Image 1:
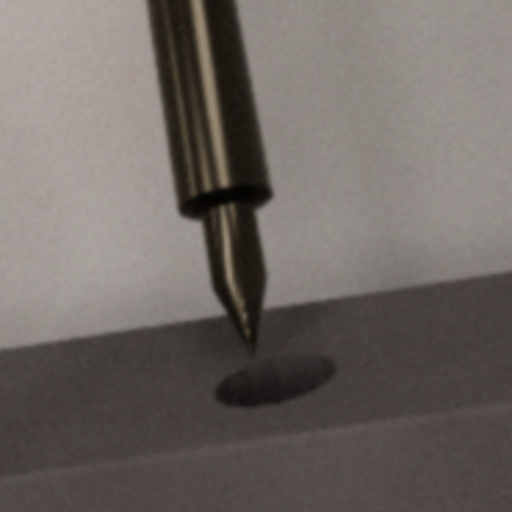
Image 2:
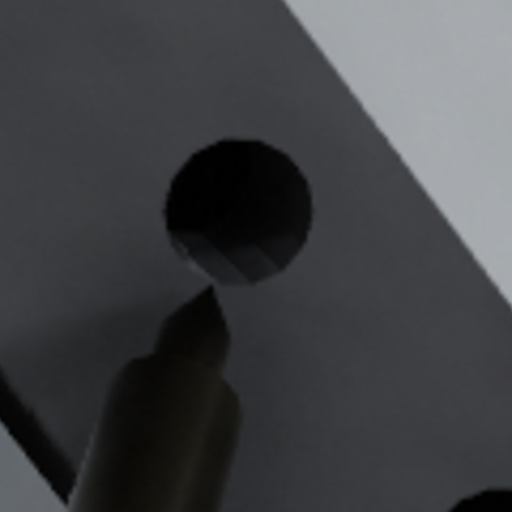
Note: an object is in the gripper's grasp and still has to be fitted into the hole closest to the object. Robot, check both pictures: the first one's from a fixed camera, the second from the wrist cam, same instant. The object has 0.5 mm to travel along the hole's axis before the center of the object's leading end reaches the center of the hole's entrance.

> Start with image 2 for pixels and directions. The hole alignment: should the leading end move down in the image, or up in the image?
up
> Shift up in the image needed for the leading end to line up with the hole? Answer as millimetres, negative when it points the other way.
5
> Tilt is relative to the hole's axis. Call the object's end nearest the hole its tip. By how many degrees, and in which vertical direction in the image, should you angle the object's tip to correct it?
23.0° down
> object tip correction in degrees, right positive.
-18.8
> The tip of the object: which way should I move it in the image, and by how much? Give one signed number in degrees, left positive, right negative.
18.8°
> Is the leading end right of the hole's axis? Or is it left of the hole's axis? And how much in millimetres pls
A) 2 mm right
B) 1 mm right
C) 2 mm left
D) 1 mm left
C
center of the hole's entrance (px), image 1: [276, 379]
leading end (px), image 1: [253, 358]
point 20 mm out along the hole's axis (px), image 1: [233, 153]
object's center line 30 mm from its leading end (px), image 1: [202, 65]
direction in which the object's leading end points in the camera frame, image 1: [0.24, 0.88, -0.40]
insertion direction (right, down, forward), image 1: [0.16, 0.98, 0.11]
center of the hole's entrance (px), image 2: [238, 212]
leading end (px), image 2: [211, 284]
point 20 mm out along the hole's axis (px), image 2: [301, 264]
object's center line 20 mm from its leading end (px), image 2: [159, 457]
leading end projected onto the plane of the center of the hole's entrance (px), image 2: [210, 282]
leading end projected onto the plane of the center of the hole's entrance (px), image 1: [254, 363]
